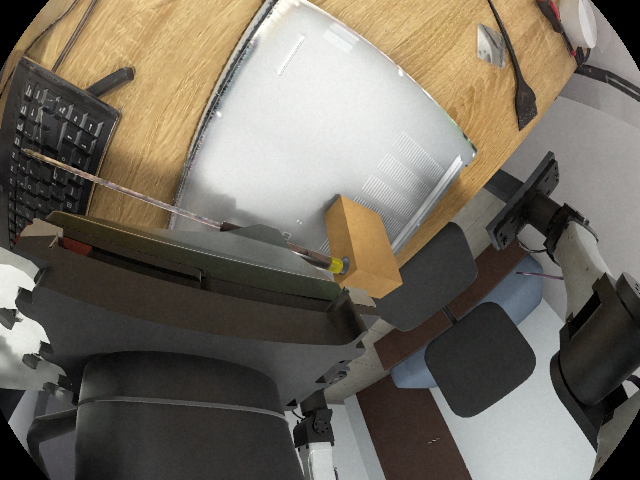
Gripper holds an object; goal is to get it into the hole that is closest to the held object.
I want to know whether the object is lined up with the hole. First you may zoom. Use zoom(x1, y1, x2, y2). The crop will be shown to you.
zoom(270, 210, 370, 310)
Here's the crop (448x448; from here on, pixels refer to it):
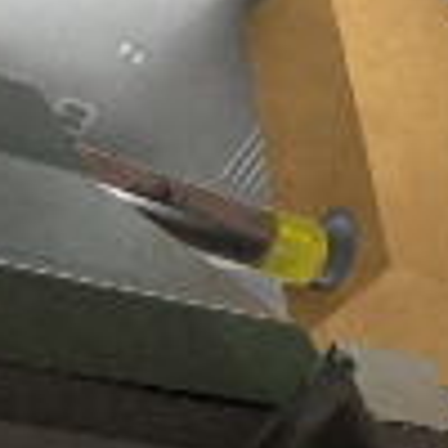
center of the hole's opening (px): (330, 250)
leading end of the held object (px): (312, 256)
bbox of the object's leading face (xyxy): [293, 226, 332, 286]
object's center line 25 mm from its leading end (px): (179, 212)
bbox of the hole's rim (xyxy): [309, 216, 353, 284]
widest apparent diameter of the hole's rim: 71 px
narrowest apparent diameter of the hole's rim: 40 px
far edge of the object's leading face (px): (296, 250)
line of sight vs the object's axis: 55°
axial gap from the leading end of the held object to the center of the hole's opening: 5 mm
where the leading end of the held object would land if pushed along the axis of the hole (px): (338, 264)

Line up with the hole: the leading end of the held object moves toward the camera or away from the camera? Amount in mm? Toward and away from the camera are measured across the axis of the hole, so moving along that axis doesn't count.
away, 3 mm

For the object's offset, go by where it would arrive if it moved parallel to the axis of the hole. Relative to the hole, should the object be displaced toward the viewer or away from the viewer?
Away from the viewer
